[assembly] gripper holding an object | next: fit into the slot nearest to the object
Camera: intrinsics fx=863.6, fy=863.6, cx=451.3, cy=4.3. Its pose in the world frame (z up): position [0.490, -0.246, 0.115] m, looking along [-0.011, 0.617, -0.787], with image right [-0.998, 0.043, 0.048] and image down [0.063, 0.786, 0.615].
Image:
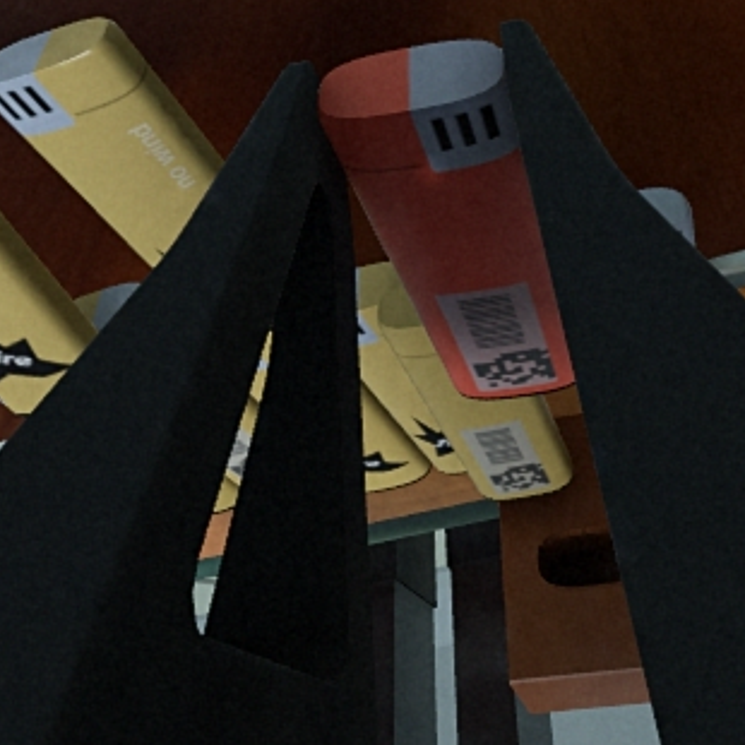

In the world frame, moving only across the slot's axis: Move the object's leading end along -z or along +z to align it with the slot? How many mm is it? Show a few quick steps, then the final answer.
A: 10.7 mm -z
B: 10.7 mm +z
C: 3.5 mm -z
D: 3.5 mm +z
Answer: Move right ≈ -0.1 mm, along [-0.95, -0.19, -0.24]
Move to the far side ≈ -3.6 mm, along [0.23, 0.05, -0.97]
z: -0.1 × -0.24 + -3.6 × -0.97 = 3.5 mm
Answer: D
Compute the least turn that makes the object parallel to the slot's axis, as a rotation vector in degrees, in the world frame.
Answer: [4, 1, 1]
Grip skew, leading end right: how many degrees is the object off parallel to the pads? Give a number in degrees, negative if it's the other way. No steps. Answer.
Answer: +1
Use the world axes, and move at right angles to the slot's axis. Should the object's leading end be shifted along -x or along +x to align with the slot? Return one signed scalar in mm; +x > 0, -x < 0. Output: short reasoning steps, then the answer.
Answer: Move right ≈ -0.1 mm, along [-0.95, -0.19, -0.24]
Move to the far side ≈ -3.6 mm, along [0.23, 0.05, -0.97]
x: -0.1 × -0.95 + -3.6 × 0.23 = -0.7 mm
Answer: -0.7
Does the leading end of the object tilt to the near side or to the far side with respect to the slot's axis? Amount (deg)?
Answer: far side, 4 deg
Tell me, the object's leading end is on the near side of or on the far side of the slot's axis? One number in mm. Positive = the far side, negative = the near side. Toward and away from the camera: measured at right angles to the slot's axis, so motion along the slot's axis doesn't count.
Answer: +3.6
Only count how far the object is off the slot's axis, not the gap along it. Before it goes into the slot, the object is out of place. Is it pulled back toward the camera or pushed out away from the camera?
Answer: Pushed out
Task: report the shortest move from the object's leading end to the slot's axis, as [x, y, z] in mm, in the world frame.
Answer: [-0.7, -0.2, 3.5]
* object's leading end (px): (519, 367)
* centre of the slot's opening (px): (591, 555)
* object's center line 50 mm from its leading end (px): (462, 216)
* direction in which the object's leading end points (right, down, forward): [0.22, 0.72, 0.66]
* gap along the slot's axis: 82.9 mm
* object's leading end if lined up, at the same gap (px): (525, 385)
